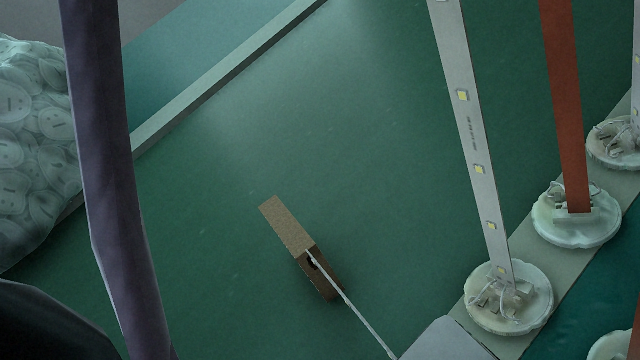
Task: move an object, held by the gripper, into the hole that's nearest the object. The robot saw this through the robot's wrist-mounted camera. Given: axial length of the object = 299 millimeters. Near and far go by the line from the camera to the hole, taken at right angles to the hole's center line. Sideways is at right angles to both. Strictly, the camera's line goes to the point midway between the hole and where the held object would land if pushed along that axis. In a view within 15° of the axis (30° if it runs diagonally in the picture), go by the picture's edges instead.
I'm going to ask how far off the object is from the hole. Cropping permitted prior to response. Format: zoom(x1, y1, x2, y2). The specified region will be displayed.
zoom(260, 210, 360, 310)
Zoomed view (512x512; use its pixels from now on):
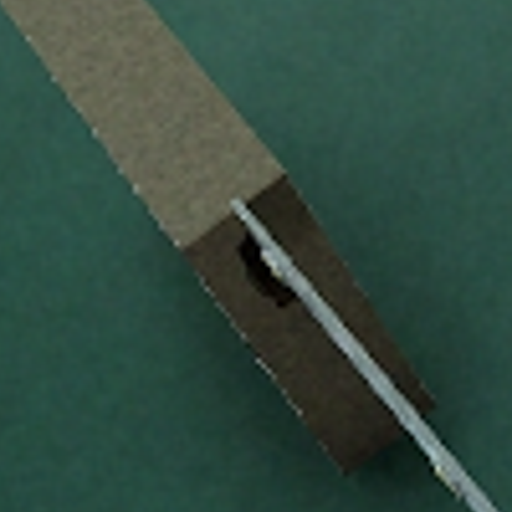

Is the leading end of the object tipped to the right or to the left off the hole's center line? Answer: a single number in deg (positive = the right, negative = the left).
0

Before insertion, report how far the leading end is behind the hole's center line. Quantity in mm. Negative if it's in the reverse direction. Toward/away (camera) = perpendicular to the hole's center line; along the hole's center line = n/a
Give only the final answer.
-7.0

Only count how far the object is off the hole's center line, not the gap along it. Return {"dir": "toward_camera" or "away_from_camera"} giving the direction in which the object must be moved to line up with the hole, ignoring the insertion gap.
{"dir": "away_from_camera"}

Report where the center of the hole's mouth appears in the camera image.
(266, 271)

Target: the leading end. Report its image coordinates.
(251, 226)

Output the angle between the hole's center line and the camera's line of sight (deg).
48°

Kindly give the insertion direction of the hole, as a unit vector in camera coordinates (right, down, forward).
[-0.47, -0.46, 0.76]

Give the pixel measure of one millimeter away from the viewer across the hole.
6.4

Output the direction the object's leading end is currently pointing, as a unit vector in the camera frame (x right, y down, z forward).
[-0.46, -0.47, 0.75]

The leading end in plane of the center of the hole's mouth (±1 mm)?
Yes

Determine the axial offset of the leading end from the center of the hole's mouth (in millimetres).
0.2 mm

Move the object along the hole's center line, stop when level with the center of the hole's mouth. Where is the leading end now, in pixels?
(251, 225)
